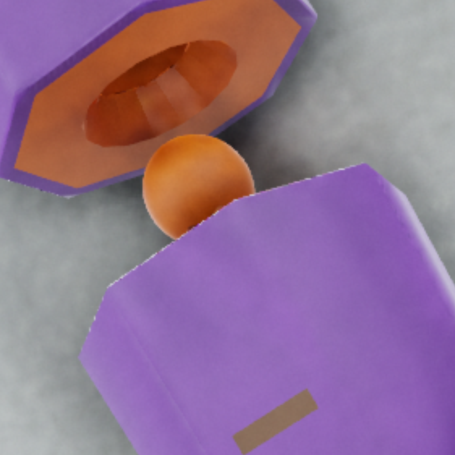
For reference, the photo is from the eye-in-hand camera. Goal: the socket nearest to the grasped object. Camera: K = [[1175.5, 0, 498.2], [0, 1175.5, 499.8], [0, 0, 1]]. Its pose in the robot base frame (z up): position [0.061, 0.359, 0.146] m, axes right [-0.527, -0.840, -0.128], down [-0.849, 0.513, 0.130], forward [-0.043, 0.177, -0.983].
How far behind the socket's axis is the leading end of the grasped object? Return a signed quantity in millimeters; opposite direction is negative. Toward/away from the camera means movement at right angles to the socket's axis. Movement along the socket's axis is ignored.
0.3
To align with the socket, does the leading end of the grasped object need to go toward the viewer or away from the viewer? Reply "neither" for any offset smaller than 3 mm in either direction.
neither
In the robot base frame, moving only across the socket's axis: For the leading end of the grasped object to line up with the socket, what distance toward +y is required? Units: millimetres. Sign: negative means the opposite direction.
-1.7
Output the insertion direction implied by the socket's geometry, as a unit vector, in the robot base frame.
[1.00, 0.00, -0.02]
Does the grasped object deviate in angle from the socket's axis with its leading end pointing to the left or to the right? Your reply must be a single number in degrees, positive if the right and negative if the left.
2
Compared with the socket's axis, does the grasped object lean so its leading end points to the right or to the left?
Right
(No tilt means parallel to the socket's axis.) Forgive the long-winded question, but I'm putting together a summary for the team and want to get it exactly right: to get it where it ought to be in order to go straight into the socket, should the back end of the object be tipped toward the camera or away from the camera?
Away
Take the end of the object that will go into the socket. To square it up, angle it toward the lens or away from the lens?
Toward the lens
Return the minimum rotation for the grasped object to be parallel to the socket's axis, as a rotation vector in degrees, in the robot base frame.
[0, -4, 1]
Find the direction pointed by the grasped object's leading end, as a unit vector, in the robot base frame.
[1.00, -0.01, -0.10]
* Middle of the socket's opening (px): [161, 94]
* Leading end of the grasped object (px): [172, 145]
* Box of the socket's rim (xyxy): [86, 41, 232, 143]
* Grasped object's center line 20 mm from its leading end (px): [270, 313]
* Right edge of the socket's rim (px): [233, 52]
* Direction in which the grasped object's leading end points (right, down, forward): [-0.50, -0.86, 0.05]
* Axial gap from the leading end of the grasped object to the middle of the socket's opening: 4.9 mm
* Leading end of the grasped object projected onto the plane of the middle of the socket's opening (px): [147, 103]
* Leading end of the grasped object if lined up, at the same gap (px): [186, 135]
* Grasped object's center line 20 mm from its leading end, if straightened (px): [277, 314]
